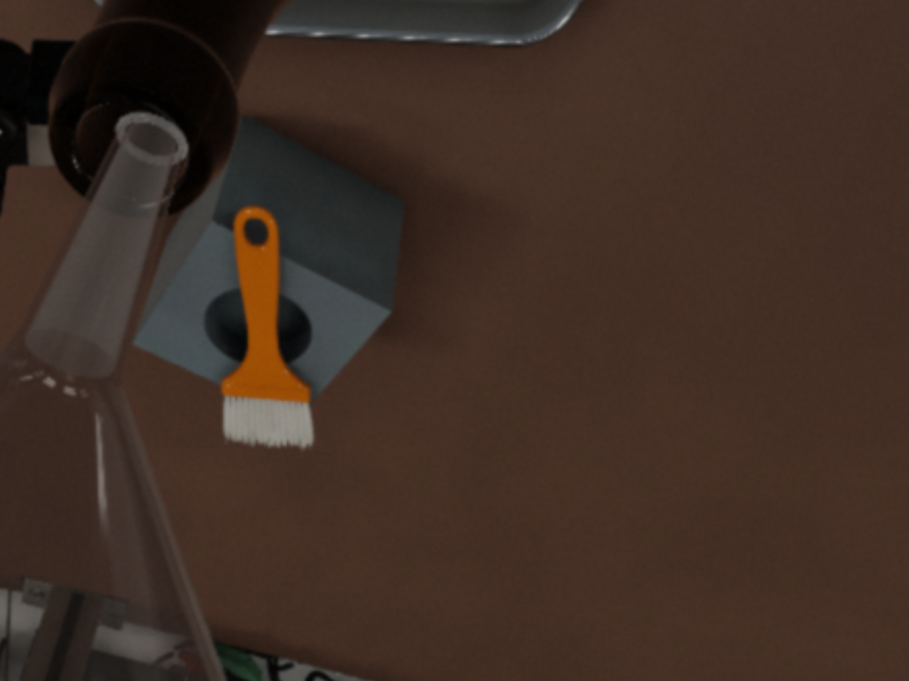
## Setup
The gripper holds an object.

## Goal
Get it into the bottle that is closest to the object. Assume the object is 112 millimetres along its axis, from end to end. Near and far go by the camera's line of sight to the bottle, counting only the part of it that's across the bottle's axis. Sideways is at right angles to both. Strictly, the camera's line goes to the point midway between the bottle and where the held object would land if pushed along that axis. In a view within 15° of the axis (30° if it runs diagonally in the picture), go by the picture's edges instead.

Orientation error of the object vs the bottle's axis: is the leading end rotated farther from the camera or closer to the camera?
Closer
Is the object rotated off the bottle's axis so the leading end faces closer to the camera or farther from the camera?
Closer
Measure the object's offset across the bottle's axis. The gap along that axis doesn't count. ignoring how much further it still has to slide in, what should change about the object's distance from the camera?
make it farther
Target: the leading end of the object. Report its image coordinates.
(153, 135)
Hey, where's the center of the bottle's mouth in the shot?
(129, 154)
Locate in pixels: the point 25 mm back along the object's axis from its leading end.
(106, 257)
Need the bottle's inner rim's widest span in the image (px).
120
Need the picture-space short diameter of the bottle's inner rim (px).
92
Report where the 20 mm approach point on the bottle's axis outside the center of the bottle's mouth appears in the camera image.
(100, 227)
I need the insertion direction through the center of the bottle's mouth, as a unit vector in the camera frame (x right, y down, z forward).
[0.12, -0.73, 0.68]
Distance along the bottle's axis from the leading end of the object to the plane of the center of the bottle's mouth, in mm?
2.4 mm
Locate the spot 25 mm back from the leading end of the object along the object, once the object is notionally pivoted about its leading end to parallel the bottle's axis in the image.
(117, 229)
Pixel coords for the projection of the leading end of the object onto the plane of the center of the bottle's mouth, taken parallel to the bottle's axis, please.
(156, 127)
